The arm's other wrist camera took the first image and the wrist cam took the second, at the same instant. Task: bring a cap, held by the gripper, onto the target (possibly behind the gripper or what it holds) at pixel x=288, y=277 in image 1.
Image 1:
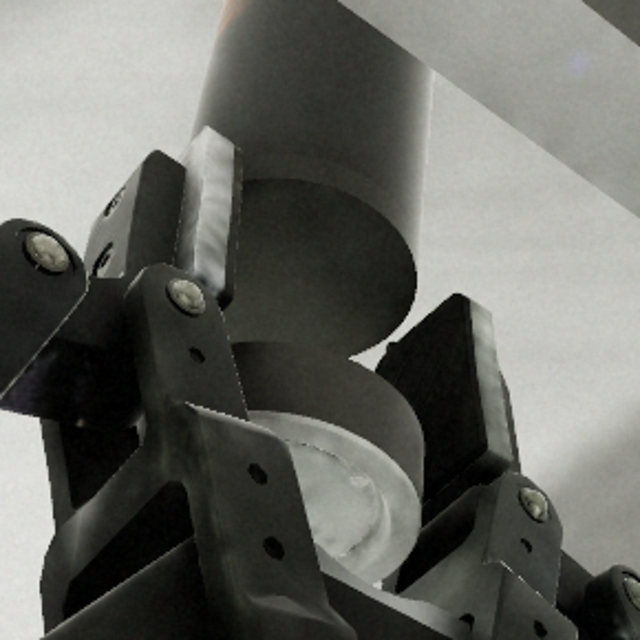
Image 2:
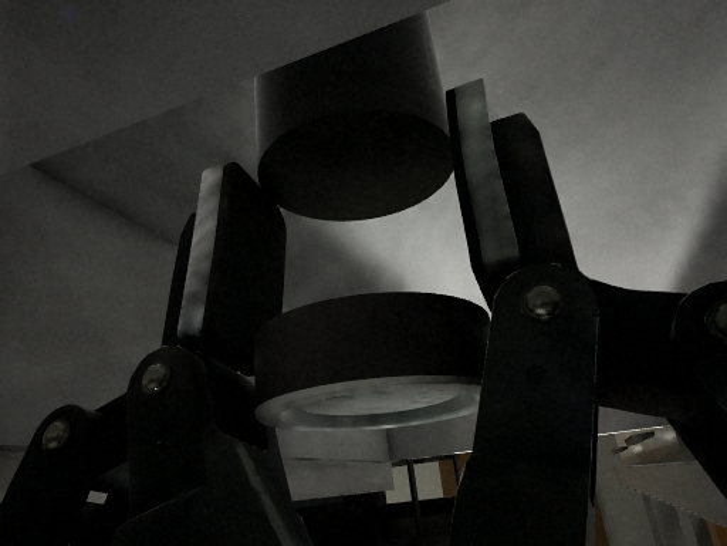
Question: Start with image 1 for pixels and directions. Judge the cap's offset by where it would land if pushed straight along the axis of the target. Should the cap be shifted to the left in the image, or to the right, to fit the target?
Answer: It should be shifted to the left.

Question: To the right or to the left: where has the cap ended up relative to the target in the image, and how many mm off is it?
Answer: To the right, 2.1 mm

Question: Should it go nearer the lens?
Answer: No

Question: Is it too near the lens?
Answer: Yes

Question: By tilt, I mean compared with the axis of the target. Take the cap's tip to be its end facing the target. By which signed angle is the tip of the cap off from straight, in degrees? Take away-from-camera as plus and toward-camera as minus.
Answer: +2°
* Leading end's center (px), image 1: (278, 444)
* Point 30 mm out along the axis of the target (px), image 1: (265, 425)
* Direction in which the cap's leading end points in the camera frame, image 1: [0.09, -0.75, 0.66]
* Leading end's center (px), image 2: (372, 336)
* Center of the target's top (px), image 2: (357, 174)
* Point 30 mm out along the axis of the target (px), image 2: (373, 313)
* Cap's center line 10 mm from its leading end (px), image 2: (378, 393)
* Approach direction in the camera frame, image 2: [-0.10, -0.92, 0.38]
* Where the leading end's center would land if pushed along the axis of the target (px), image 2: (353, 166)
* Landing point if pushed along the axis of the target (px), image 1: (303, 267)

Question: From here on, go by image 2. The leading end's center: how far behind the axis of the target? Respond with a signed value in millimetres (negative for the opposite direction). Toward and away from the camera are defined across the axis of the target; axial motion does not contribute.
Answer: -3.3

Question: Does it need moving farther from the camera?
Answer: Yes.
